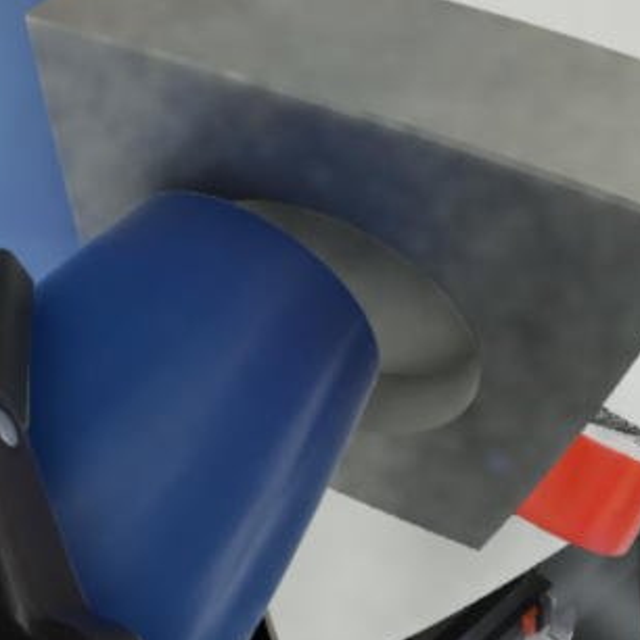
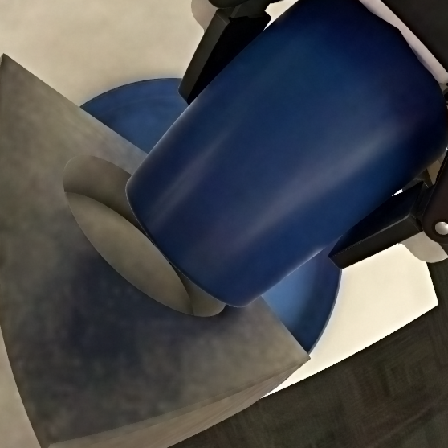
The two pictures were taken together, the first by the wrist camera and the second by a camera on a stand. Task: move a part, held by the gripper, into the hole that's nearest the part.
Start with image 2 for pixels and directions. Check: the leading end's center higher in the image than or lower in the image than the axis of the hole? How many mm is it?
Lower, 11.7 mm
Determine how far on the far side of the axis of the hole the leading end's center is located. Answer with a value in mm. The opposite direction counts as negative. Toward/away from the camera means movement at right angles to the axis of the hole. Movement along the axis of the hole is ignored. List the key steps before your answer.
Image 2: leading end at (186, 244), hole at (151, 229)
Image 1: leading end at (248, 302), hole at (314, 332)
Let g be the gap along the axis, d the offset away from image 2's camera, and s the offset downward in image 2
s ≈ 11.7 mm
In image 2 it looks 4.8 mm out along the axis: 0.93 g + 0.36 d - 0.02 s = 4.8
In image 1 it looks -13.8 mm across the axis (right is positive): -0.64 d - 0.77 s = -13.8
Solving: g = 2.5 mm, d = 7.5 mm
Final answer: +7.5
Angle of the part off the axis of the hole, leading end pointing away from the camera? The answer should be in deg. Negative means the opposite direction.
-5
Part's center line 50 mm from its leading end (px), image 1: (82, 508)
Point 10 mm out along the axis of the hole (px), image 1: (291, 371)
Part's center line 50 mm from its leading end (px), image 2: (296, 141)
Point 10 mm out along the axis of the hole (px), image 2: (171, 207)
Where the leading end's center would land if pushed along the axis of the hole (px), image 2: (181, 249)
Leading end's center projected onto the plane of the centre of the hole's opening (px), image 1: (254, 293)
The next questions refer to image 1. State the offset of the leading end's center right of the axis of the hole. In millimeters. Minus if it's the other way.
-13.9
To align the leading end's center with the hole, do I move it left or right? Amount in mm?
Right, 13.9 mm
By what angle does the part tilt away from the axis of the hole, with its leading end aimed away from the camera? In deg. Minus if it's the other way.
-3
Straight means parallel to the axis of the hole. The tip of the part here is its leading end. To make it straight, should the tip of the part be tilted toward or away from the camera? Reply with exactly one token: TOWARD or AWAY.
AWAY
